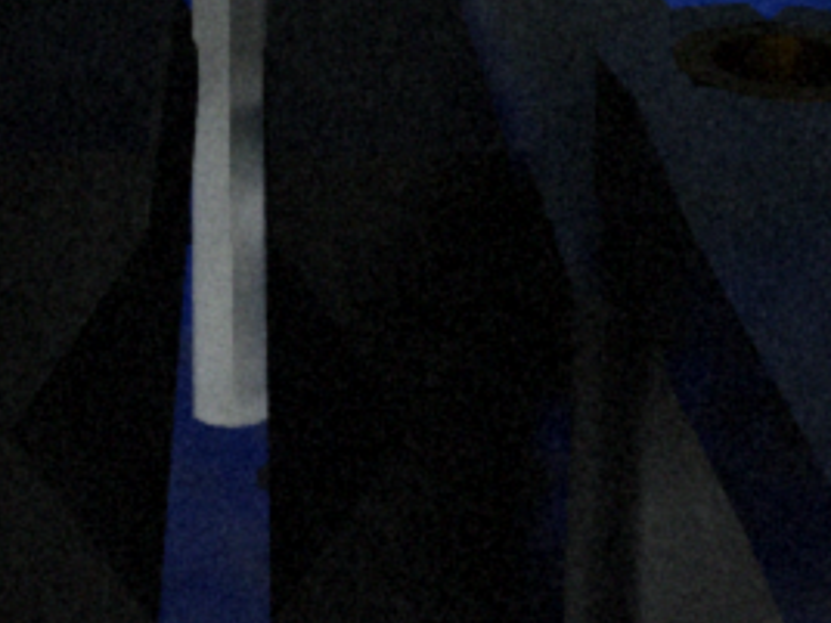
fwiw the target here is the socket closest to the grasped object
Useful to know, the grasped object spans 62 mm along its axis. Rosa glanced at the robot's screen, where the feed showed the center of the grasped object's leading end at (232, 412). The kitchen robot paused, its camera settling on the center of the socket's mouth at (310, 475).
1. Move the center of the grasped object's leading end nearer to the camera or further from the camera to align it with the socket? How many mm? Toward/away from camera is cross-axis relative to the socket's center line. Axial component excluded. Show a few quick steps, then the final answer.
Leading end at (232, 412), socket at (310, 475)
Gap along the axis ≈ 6.4 mm
Pushed straight in, it lands at (236, 510)
Its miss has a component of 32.3 px nearer to the camera
Scale that way ≈ 7.21 px/mm
Offset = 32.3 / 7.21 = 4.5 mm
Answer: Further, 4.5 mm

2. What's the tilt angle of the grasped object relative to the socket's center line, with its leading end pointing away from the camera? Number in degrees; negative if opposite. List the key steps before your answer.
Leading end at (232, 412)
20 mm back along its center line: (230, 92)
If it were straight, that would be at (221, 97)
The difference has a component of 5.1 px further from the camera
At about 4.13 px/mm, that's 5.1 / 4.13 = 1.2 mm
Its rear end leans asin(1.2 / 20) = 3° that way, so its leading end points nearer to the camera
Answer: -3
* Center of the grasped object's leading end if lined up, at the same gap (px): (307, 380)
